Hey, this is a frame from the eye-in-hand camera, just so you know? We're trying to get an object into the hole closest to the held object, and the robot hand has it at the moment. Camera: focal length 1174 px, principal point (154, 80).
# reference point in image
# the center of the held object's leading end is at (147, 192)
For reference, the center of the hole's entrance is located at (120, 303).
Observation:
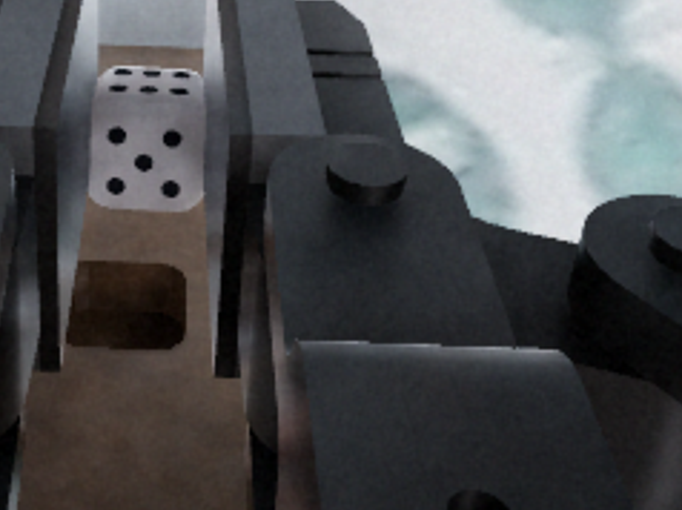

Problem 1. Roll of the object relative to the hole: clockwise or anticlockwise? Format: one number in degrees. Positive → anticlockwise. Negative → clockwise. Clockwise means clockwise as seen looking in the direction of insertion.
-3
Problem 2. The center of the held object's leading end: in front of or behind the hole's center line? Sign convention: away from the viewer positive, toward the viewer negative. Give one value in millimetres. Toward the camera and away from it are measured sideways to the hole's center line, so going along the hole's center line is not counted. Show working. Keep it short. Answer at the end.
Leading end at (147, 192), hole at (120, 303)
Gap along the axis ≈ 14.8 mm
Pushed straight in, it lands at (143, 302)
Its miss has a component of 0.7 px away from the viewer
Scale that way ≈ 6.06 px/mm
Offset = 0.7 / 6.06 = 0.1 mm
=> 0.1
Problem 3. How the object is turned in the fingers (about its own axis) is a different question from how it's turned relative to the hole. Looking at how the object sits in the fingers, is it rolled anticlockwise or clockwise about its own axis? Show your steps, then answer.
Across its leading end, its midline runs from (91, 188) to (203, 195)
Square in the fingers, that would run from (91, 190) to (203, 193)
So it's rolled about 4° clockwise
=> clockwise
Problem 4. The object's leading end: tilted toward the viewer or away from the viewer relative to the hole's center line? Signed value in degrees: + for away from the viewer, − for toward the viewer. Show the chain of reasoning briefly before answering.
If it were straight, the object would be seen about 55° from end-on
It's seen about 64° from end-on
Its rear end leans 64 - 55 = 9° away from the viewer, so its leading end points toward the viewer
=> -9
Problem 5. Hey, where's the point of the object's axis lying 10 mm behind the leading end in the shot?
(149, 101)
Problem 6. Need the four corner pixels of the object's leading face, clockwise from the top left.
(98, 165), (204, 171), (200, 221), (84, 214)
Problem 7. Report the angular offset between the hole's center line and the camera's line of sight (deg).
49 degrees
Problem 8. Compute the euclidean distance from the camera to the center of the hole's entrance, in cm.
13.0 cm
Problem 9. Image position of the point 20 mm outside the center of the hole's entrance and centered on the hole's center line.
(123, 149)
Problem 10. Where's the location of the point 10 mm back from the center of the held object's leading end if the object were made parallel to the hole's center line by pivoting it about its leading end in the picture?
(149, 108)
